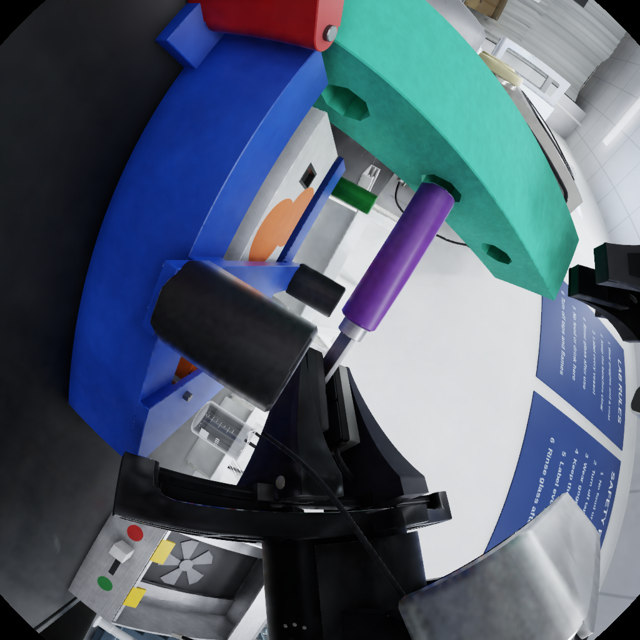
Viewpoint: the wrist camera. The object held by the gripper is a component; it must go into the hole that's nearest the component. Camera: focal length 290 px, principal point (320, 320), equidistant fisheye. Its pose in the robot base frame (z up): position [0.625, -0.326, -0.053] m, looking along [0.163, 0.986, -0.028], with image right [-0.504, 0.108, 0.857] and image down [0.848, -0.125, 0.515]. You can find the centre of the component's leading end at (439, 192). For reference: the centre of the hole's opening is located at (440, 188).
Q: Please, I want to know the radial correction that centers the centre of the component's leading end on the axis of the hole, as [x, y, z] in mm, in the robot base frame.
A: [0.0, 0.4, -0.1]
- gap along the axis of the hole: 2 mm

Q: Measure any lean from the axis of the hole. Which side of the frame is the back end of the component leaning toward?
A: Left

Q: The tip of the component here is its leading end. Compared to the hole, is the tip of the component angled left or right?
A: Right.

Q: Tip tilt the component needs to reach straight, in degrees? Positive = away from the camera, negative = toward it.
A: +2°

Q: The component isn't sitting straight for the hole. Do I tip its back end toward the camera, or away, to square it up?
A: Toward
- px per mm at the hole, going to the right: 2.1

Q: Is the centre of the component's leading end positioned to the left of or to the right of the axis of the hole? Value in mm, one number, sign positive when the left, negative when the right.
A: 0

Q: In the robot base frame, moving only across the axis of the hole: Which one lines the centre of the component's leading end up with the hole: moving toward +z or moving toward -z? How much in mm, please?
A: 0 mm
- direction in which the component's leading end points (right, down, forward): [0.52, -0.83, -0.21]
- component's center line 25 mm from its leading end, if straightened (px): (416, 233)

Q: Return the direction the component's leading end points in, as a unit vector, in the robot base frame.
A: [-1.00, -0.04, 0.03]
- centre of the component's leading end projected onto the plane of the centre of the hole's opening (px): (441, 188)
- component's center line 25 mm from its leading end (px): (414, 233)

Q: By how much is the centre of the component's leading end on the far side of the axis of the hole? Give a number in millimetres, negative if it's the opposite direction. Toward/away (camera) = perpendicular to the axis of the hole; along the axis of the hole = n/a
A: 0

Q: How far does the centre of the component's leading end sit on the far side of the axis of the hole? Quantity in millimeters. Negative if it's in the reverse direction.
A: 0

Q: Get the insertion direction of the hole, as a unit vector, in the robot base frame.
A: [-1.00, 0.00, 0.00]
